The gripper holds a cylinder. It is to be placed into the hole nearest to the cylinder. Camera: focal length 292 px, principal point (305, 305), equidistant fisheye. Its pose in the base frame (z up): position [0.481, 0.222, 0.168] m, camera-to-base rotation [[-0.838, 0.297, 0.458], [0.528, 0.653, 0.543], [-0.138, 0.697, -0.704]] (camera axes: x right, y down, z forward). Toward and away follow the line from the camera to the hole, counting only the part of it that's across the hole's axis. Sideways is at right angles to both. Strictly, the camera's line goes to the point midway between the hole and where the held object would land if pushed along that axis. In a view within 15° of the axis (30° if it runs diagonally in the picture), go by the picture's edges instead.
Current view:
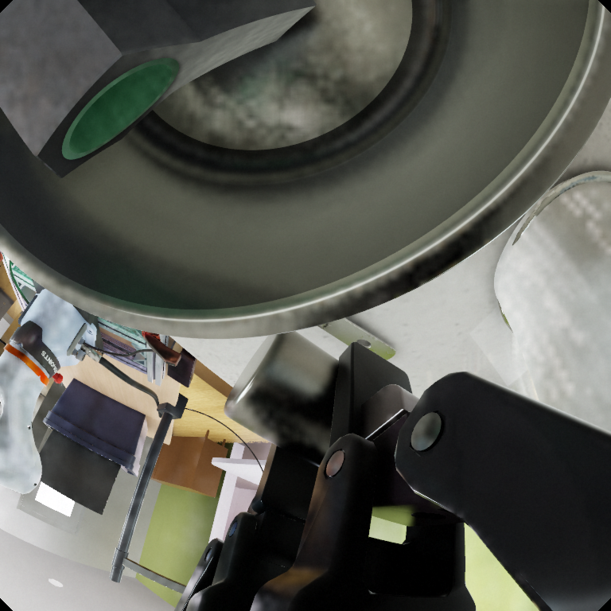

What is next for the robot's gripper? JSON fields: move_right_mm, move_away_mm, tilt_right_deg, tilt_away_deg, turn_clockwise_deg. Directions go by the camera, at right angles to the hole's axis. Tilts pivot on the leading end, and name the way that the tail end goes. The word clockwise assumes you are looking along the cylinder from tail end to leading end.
{"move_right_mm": 21.1, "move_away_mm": 18.4, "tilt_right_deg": -11, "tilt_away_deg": 27, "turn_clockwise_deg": 0}
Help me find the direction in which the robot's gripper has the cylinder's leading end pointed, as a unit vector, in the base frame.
[0.44, -0.88, -0.19]
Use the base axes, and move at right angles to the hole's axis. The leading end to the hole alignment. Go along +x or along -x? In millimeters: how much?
-x, 2.6 mm
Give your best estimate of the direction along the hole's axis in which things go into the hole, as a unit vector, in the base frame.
[0.00, -1.00, 0.00]
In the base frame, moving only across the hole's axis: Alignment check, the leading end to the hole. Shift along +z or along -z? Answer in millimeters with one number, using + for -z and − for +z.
+27.8
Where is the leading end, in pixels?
(250, 366)
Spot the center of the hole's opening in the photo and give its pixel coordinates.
(120, 109)
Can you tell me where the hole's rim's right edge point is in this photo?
(171, 74)
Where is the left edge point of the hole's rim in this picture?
(72, 152)
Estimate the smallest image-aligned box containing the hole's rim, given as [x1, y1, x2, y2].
[69, 64, 171, 153]
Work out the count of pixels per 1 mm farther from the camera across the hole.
1.2
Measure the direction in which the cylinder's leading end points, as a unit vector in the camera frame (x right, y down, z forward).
[-0.81, -0.58, -0.14]
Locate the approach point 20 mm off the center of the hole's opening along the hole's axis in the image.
(160, 157)
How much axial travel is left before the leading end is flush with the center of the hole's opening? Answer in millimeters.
78.5 mm
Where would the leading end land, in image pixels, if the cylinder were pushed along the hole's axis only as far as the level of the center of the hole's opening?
(41, 148)
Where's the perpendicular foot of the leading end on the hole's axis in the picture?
(277, 297)
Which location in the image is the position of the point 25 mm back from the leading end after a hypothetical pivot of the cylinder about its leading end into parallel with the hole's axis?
(298, 405)
